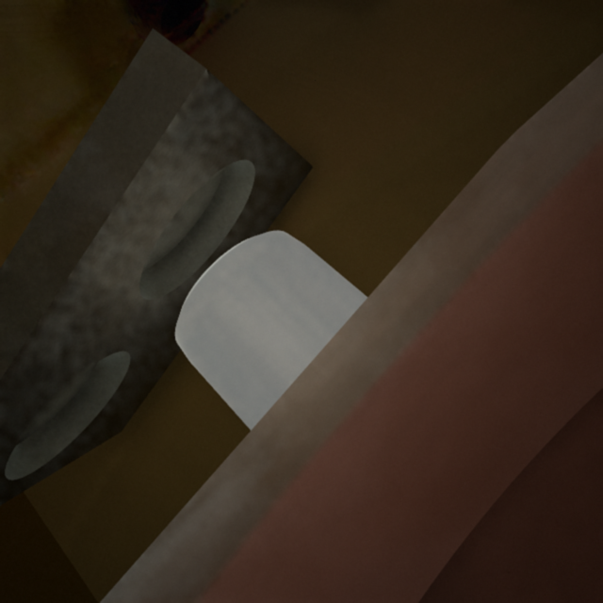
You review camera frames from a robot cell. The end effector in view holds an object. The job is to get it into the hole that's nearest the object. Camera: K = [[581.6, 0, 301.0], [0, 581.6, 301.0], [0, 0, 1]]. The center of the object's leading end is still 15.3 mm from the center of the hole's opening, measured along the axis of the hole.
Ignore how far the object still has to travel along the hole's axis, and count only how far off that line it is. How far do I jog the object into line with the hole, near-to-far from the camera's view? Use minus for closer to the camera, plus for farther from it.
-9.8 mm
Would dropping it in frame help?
No
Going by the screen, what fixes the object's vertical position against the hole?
Bring it higher
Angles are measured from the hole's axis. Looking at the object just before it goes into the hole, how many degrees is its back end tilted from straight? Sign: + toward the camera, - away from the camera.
+12°
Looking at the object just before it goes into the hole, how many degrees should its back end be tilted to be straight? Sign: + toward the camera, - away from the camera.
-12°
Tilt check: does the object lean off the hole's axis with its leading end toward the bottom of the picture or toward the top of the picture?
Up
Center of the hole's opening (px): (200, 232)
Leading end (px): (230, 285)
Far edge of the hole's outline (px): (217, 247)
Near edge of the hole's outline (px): (177, 211)
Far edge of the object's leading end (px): (250, 301)
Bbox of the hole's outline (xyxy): [139, 159, 254, 299]
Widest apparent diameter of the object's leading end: 141 px
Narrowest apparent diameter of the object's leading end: 56 px
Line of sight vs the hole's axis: 73 deg
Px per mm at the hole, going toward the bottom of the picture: 3.3
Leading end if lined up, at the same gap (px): (239, 262)
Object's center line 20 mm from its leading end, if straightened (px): (279, 324)
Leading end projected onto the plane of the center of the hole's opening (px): (193, 256)
